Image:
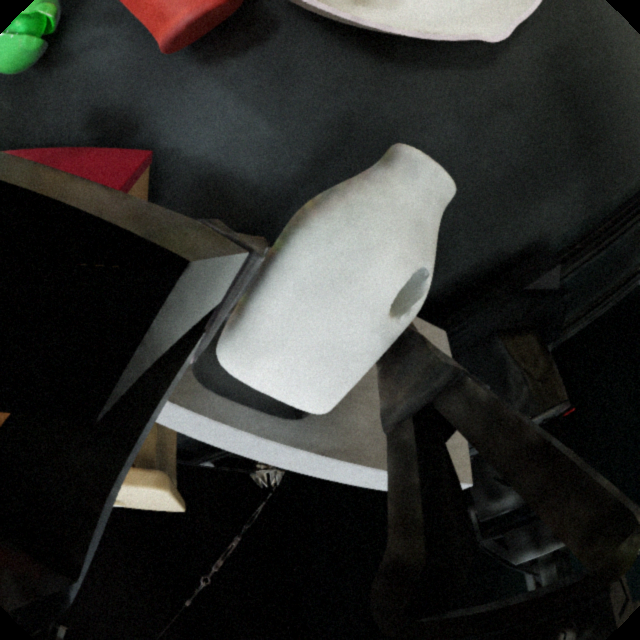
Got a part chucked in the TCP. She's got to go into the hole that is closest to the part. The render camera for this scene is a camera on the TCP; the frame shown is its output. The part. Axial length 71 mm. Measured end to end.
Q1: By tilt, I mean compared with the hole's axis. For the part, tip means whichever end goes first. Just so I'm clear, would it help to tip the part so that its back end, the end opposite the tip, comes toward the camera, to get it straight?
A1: Yes
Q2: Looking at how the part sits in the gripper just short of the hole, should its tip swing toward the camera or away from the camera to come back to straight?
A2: Its tip should swing 20° away from the camera.
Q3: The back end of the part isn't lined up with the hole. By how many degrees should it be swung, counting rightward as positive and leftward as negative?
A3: -5°
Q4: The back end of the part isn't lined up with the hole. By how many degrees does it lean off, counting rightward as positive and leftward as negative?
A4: +5°
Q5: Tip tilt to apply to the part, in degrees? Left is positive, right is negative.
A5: -5°
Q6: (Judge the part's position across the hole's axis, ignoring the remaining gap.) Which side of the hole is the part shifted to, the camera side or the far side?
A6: The camera side, 4.0 mm.
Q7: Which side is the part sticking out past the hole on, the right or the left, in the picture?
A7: right
